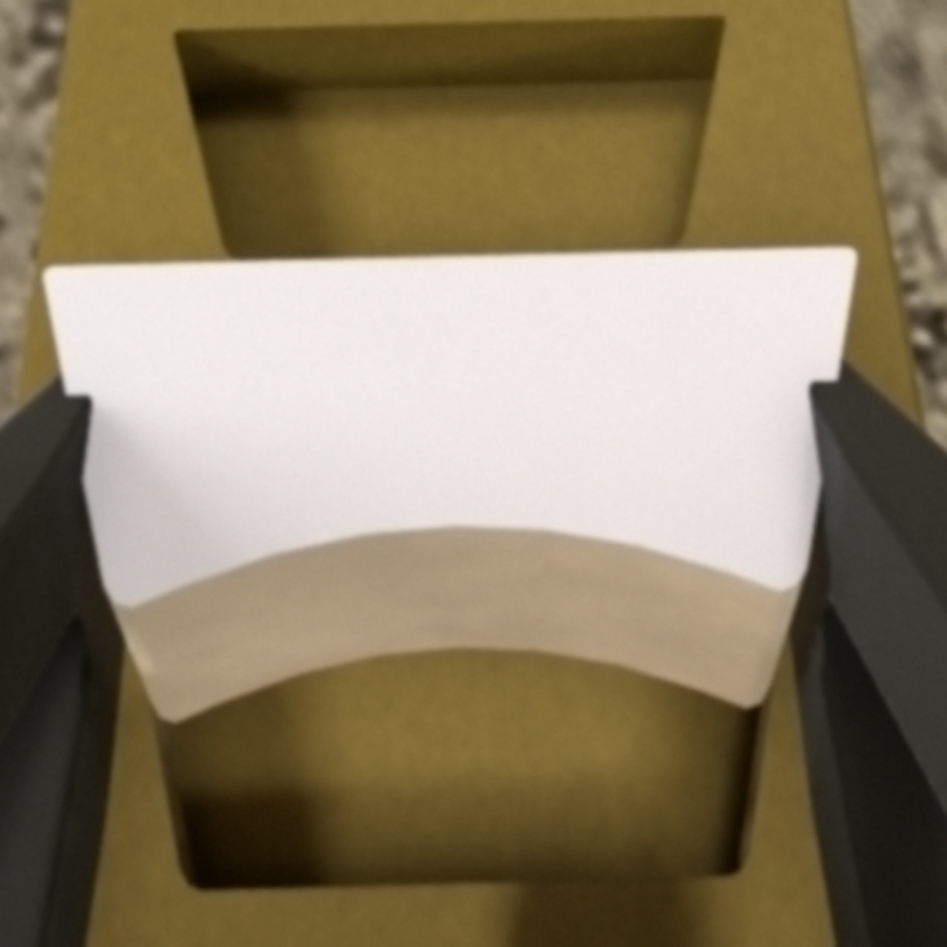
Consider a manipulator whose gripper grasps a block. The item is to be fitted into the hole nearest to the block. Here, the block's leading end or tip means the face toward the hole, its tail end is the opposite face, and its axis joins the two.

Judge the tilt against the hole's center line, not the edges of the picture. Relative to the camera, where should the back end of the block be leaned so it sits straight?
Toward the camera

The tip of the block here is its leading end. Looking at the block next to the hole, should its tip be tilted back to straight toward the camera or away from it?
Its tip should be tilted back away from the camera.

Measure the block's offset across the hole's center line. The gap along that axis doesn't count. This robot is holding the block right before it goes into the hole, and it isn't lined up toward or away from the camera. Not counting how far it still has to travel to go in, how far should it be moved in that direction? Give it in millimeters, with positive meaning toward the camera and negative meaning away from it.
+0.8 mm

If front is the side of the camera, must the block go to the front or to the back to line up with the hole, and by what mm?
To the front, 0.8 mm.
